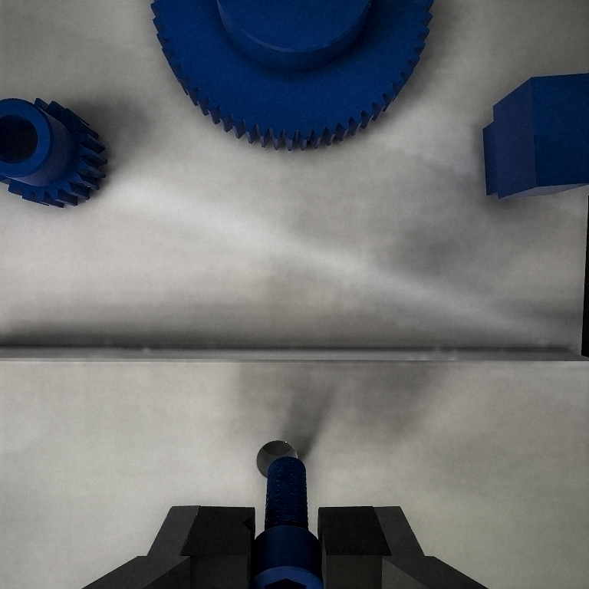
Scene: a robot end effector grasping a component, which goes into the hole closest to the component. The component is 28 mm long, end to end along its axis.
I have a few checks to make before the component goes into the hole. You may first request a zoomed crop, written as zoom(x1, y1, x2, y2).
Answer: zoom(130, 369, 350, 589)
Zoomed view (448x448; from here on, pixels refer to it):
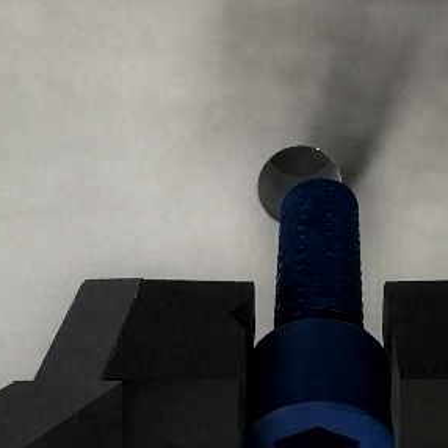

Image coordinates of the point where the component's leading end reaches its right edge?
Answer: (358, 205)

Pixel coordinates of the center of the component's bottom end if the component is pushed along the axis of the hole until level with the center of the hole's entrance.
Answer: (318, 187)

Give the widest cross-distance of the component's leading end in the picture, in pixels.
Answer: 78 px

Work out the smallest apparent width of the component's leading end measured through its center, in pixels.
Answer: 62 px

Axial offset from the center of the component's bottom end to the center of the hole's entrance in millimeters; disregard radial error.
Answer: 4.6 mm

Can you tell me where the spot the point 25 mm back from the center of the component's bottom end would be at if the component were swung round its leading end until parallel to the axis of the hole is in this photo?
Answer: (325, 340)

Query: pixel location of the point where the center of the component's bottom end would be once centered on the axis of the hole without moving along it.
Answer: (299, 204)

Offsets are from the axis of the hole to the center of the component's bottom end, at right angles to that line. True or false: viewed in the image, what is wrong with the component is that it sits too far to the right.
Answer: True

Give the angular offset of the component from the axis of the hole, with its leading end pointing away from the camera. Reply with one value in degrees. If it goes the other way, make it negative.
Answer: -17

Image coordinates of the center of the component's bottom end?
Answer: (319, 205)

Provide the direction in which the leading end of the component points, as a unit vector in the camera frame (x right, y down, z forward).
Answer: [-0.01, -0.35, 0.94]

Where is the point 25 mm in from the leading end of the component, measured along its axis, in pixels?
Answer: (318, 422)

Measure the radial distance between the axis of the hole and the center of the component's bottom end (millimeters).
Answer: 2.1 mm
